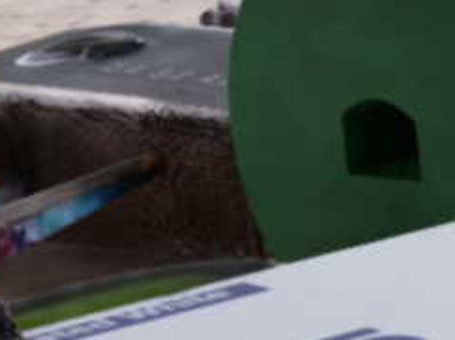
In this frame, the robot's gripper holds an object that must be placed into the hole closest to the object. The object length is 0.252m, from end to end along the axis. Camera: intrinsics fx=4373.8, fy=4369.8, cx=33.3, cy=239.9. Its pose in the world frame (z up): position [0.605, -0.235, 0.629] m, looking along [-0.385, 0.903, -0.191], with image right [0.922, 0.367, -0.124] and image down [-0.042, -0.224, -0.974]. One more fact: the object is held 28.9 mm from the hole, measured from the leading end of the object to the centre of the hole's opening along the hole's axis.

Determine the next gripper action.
Swing the object's back end 7 degrees toward the top of the picture, pivoting on its leading end. Shift the object 4.6 mm toward the bottom of the picture and 6.9 mm toward the viewer. Then push it straight in.
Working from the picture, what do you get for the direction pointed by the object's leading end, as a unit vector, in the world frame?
[0.50, 0.86, 0.13]
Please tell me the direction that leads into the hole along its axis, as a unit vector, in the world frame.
[0.51, 0.86, 0.00]
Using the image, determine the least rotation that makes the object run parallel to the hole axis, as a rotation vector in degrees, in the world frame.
[-6, 4, 0]
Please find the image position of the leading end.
(160, 159)
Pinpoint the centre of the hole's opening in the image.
(380, 138)
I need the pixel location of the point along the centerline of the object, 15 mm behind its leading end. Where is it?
(68, 200)
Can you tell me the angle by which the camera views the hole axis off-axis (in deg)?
50
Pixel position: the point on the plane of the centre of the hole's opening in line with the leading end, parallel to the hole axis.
(336, 112)
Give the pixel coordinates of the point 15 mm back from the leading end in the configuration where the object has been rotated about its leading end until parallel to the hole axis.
(65, 184)
